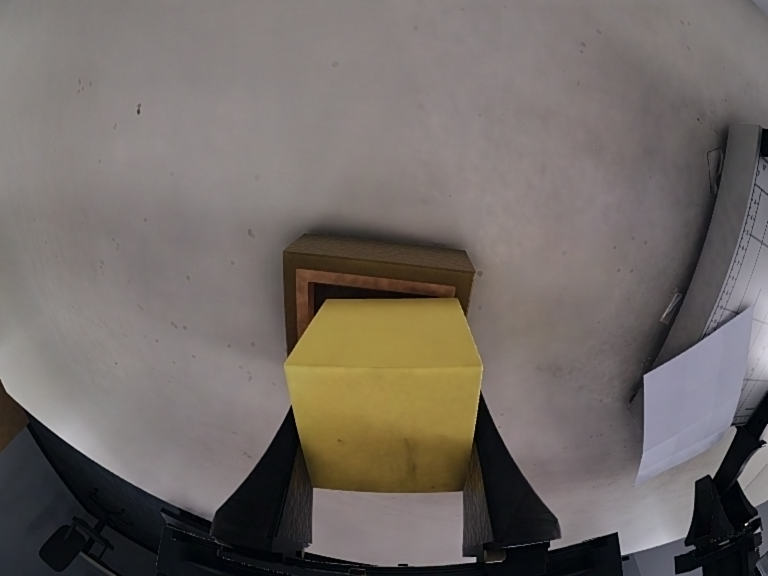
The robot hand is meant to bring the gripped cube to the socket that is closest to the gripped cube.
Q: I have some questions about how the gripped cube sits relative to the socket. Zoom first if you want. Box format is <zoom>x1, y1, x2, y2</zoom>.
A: <zoom>240, 210, 540, 510</zoom>
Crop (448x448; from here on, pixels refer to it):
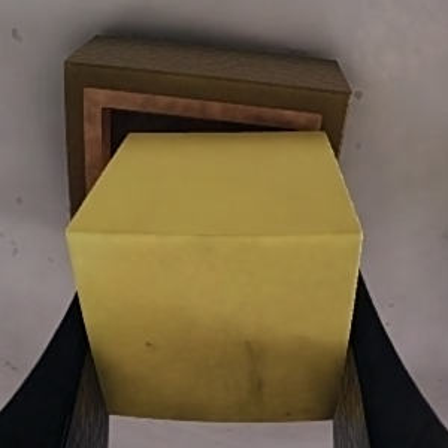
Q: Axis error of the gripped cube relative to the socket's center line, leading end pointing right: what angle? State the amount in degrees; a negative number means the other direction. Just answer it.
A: 0
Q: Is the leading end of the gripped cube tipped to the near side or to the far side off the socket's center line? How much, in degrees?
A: far side, 5°
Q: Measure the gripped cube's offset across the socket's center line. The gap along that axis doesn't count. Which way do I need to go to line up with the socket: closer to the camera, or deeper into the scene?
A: Closer to the camera.
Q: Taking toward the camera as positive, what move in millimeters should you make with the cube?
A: 2 mm
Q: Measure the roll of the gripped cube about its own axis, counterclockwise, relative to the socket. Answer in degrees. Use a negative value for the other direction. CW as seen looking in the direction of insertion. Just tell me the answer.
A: 7
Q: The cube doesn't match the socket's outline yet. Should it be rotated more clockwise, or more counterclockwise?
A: It should be rotated more clockwise.
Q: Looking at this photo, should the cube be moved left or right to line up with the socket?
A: It should be moved left.
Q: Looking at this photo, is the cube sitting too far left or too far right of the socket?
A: It's sitting too far right.
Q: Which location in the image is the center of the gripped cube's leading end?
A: (228, 218)
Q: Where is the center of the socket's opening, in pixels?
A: (192, 202)
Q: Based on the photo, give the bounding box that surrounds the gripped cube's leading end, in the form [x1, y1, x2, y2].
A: [127, 130, 325, 290]
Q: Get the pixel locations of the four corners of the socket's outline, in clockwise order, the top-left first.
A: (101, 106), (300, 129), (271, 282), (104, 260)
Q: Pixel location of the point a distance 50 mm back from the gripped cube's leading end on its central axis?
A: (218, 321)
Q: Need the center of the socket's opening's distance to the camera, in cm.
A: 16.5 cm
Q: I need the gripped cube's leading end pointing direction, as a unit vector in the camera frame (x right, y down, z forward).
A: [0.07, -0.31, 0.95]
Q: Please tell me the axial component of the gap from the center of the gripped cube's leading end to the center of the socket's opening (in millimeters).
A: 3 mm
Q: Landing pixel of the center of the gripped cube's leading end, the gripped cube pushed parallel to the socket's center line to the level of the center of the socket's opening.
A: (228, 213)
